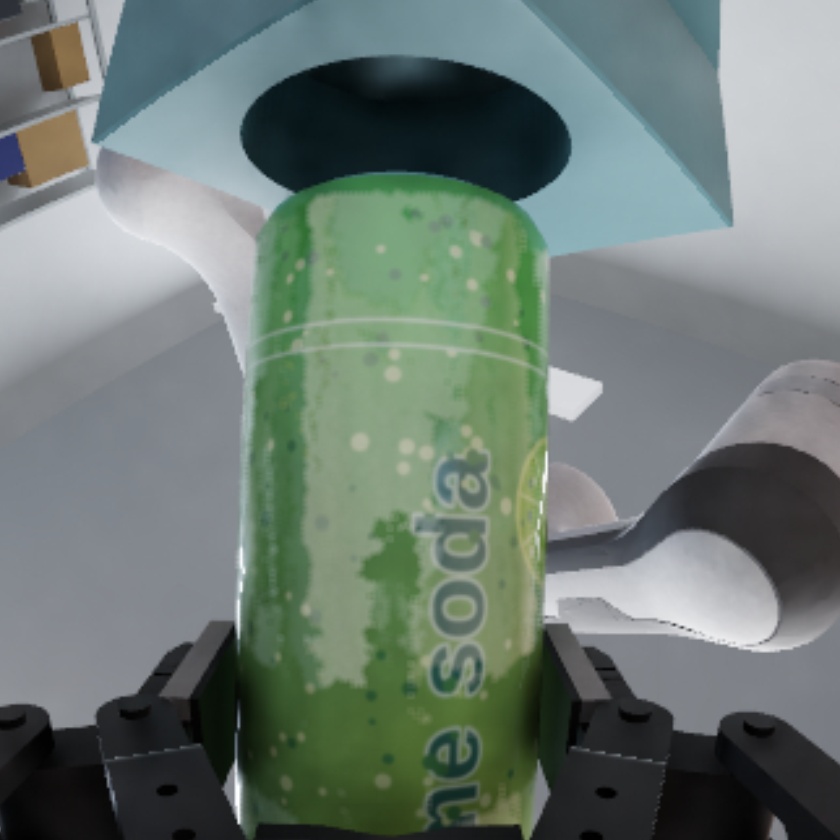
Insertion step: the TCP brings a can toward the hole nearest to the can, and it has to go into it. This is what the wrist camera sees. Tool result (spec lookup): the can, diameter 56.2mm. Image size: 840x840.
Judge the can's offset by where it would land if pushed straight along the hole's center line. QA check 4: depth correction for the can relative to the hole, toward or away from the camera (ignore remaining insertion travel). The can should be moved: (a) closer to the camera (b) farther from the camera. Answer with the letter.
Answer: a
